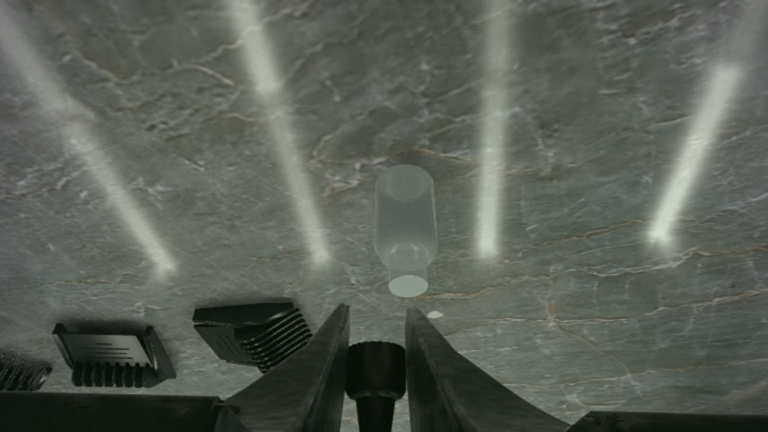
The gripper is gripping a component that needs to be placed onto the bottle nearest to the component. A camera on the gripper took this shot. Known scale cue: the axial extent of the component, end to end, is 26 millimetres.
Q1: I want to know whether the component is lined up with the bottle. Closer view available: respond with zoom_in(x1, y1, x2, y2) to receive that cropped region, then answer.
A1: zoom_in(250, 132, 550, 432)
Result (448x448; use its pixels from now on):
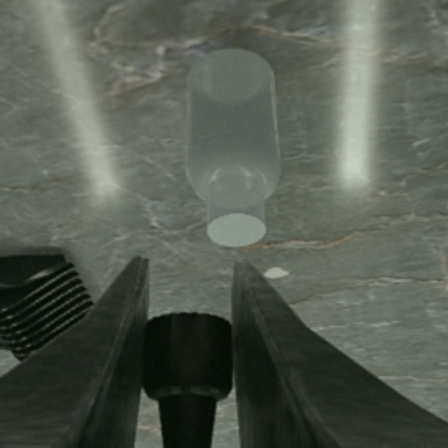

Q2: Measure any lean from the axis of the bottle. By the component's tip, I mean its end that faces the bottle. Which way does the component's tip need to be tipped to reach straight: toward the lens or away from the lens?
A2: Away from the lens, by 11°.

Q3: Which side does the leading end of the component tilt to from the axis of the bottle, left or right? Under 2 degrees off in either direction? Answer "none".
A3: none

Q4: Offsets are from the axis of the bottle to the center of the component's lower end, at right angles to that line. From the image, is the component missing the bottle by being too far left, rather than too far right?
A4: Yes

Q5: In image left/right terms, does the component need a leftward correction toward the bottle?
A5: No

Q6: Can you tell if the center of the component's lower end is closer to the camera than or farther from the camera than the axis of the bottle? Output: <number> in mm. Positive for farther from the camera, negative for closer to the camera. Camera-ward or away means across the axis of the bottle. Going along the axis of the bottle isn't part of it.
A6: -6

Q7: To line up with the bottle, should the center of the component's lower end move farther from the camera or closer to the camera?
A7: farther
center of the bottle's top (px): (236, 230)
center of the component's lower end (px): (188, 325)
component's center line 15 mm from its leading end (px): (187, 414)
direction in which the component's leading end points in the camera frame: [0.00, -0.86, 0.50]
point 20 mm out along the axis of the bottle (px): (239, 322)
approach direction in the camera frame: [0.00, -0.75, 0.66]
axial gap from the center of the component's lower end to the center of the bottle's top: 23 mm
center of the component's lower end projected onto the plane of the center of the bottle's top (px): (189, 214)
